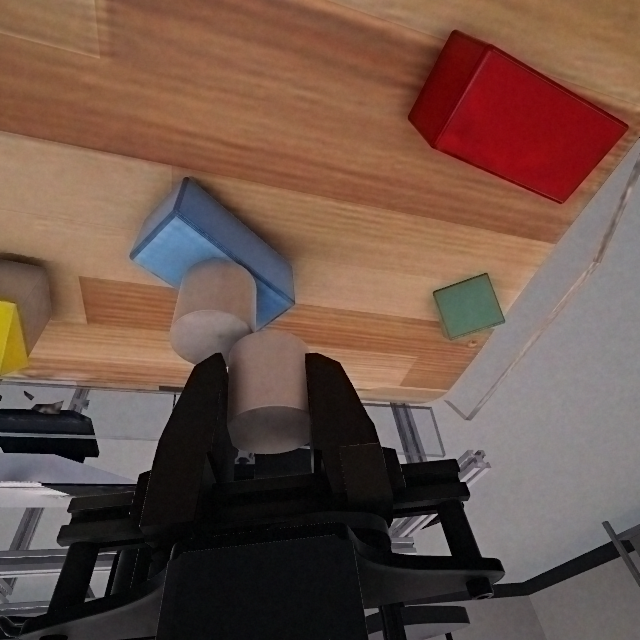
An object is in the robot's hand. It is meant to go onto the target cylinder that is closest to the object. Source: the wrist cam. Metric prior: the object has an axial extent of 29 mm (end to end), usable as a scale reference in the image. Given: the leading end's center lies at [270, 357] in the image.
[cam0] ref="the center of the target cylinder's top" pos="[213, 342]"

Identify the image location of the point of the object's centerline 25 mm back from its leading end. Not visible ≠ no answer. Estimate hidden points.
[271, 419]

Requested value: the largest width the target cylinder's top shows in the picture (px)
87 px

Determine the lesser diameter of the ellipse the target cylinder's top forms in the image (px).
58 px

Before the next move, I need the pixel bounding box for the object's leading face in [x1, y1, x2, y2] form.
[228, 329, 309, 381]

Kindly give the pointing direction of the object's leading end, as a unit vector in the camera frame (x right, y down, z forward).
[-0.11, -0.70, 0.70]

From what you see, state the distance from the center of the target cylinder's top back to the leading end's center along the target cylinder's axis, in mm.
2.4 mm

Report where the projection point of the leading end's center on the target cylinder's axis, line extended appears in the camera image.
[212, 347]

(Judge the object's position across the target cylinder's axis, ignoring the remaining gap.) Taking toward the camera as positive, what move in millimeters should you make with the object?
4.3 mm

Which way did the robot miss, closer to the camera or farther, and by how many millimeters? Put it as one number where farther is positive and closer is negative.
+4.3 mm

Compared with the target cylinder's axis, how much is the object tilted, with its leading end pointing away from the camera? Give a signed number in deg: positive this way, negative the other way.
-1

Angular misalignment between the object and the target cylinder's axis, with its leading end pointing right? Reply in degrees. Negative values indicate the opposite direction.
0

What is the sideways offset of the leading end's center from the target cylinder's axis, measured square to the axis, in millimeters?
20.0 mm
